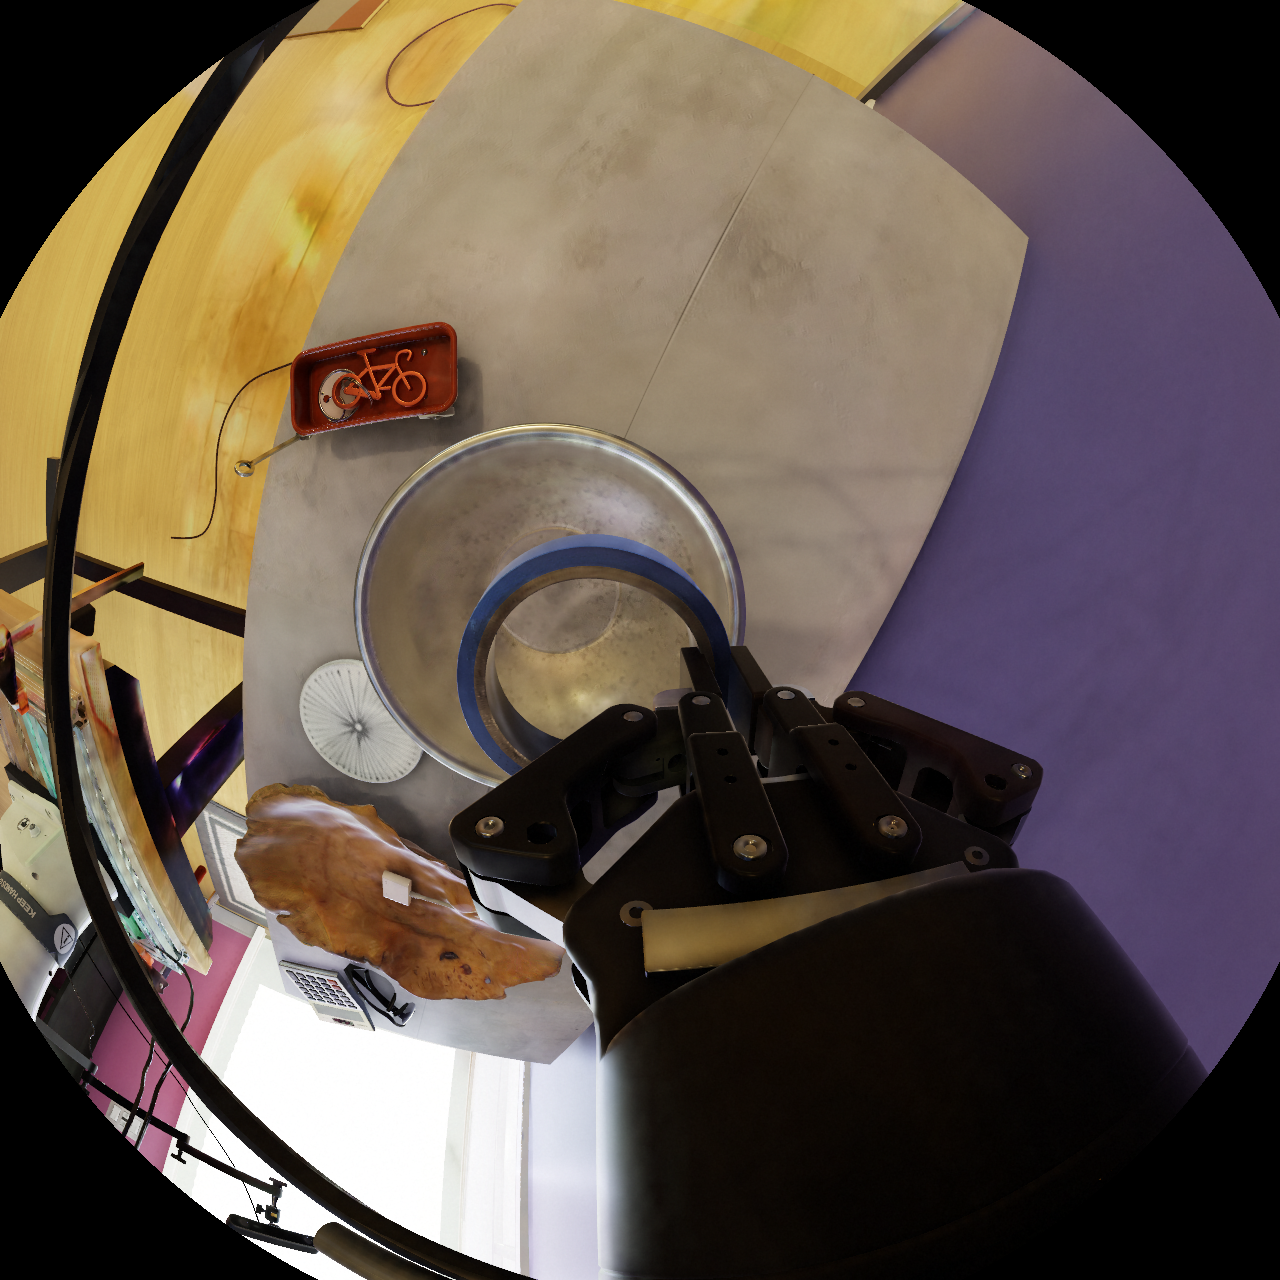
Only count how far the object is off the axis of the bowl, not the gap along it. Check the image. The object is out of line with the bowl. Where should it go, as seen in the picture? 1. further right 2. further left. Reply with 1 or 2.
2
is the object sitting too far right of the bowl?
yes
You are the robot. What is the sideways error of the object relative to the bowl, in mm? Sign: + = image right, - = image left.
+21.6 mm
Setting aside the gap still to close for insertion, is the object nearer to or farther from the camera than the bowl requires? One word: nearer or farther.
nearer
